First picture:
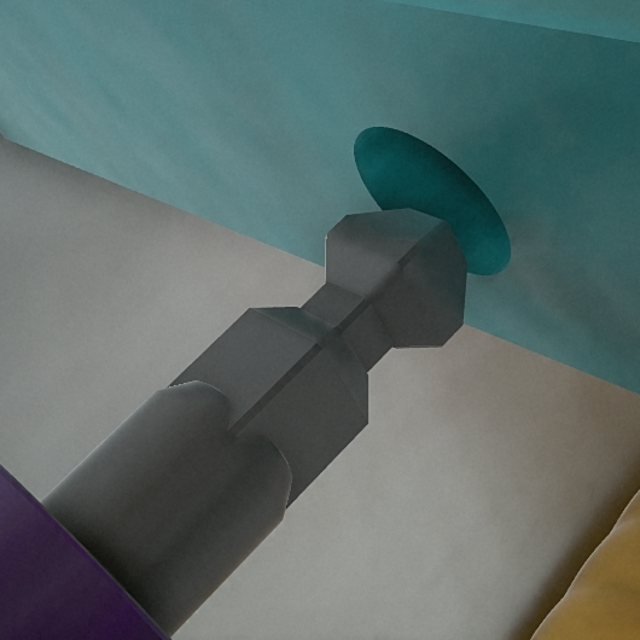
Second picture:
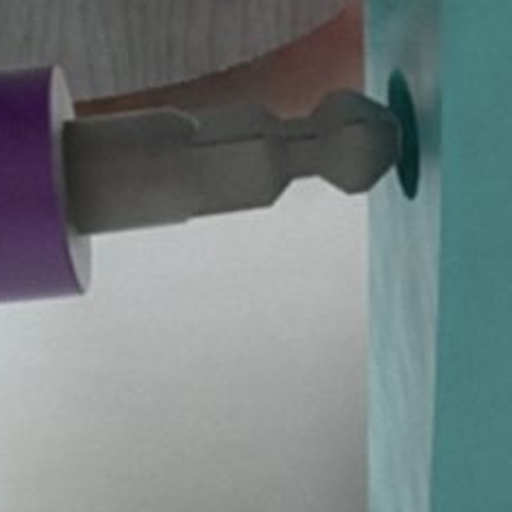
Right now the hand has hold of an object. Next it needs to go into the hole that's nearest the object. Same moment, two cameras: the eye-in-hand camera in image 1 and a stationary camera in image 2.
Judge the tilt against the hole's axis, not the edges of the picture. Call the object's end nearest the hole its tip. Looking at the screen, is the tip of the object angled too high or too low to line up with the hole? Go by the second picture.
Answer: Too high
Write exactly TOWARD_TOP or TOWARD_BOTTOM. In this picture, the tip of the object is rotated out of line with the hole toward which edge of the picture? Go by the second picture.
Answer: TOWARD_TOP
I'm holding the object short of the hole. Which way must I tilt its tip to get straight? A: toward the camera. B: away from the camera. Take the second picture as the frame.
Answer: B
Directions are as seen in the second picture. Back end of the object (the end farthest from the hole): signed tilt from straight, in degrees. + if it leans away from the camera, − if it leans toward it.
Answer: 2°
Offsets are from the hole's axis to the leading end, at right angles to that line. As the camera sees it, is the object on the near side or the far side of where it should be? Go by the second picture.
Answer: the near side
